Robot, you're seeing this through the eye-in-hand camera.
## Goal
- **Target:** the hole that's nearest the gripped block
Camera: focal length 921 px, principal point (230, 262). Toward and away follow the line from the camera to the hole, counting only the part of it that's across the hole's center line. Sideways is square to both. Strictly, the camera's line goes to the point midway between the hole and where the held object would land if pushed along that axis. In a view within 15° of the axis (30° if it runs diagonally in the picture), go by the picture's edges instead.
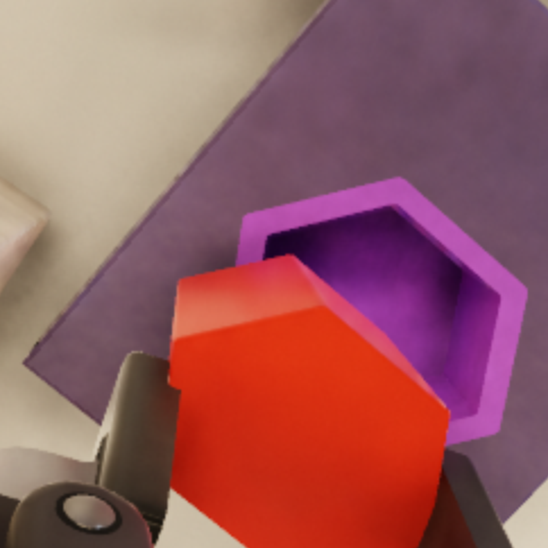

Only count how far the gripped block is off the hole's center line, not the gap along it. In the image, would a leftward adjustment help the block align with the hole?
No
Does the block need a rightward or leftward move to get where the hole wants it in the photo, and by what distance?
Rightward, 17 mm
